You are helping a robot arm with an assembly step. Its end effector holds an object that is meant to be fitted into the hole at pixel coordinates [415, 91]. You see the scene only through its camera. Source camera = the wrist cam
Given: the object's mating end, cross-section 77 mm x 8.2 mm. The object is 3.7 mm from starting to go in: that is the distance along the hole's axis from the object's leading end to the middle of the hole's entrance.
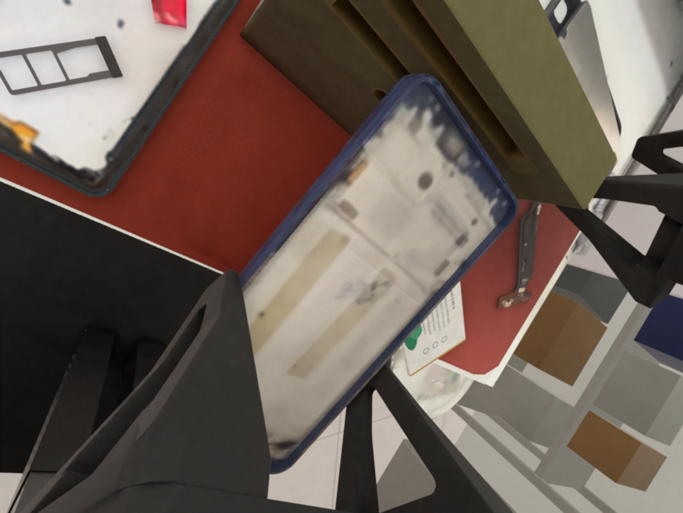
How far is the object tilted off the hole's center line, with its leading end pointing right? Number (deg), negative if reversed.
9
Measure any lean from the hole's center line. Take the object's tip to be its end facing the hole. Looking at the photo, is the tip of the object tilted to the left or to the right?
To the right.
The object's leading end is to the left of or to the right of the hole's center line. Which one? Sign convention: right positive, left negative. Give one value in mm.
29.7
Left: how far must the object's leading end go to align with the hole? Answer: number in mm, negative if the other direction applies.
29.7
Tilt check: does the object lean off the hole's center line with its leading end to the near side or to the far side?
Near side
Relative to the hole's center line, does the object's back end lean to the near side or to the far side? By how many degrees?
5 degrees to the far side
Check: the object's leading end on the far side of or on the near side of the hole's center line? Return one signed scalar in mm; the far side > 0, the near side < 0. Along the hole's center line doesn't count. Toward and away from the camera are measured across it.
3.0
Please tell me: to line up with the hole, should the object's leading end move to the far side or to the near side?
Near side
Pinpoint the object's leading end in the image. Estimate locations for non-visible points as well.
(477, 145)
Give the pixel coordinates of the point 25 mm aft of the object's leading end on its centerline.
(431, 197)
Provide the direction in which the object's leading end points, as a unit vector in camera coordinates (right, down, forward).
[0.65, -0.76, -0.10]
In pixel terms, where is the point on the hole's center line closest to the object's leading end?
(409, 99)
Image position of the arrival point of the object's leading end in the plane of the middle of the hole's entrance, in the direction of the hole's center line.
(482, 136)
